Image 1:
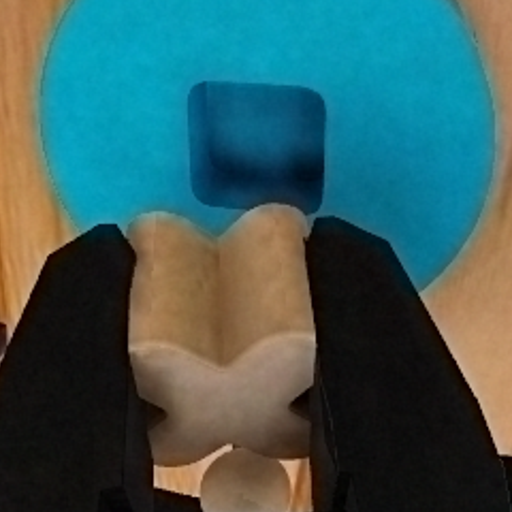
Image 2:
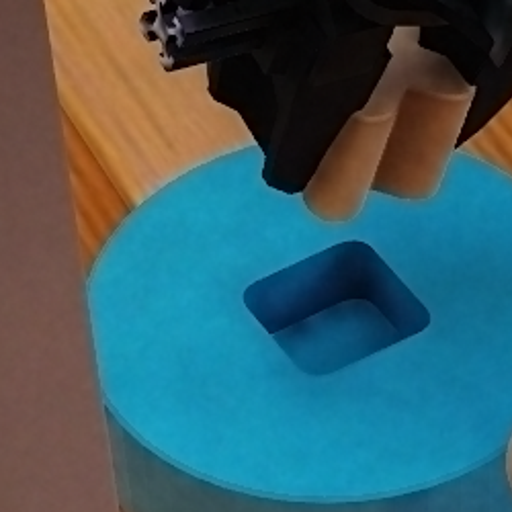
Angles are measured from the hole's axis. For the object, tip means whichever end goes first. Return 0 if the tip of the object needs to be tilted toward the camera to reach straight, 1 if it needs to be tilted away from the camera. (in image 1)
1

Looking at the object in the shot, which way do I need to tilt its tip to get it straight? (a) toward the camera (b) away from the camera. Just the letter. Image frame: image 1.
b

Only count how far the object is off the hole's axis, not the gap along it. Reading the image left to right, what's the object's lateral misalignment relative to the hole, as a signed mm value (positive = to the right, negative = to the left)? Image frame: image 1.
+2.7 mm

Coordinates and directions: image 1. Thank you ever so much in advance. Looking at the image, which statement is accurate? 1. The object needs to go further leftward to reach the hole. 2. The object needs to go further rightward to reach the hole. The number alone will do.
1

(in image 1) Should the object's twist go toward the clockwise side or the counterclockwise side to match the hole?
clockwise

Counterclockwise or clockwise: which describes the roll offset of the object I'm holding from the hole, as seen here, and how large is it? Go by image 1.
Counterclockwise, 1.7°.

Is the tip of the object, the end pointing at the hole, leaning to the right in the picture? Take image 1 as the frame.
No

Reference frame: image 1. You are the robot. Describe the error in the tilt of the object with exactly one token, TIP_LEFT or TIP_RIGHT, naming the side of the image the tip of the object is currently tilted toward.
TIP_LEFT

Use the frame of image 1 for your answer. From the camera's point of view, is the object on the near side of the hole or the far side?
The far side.
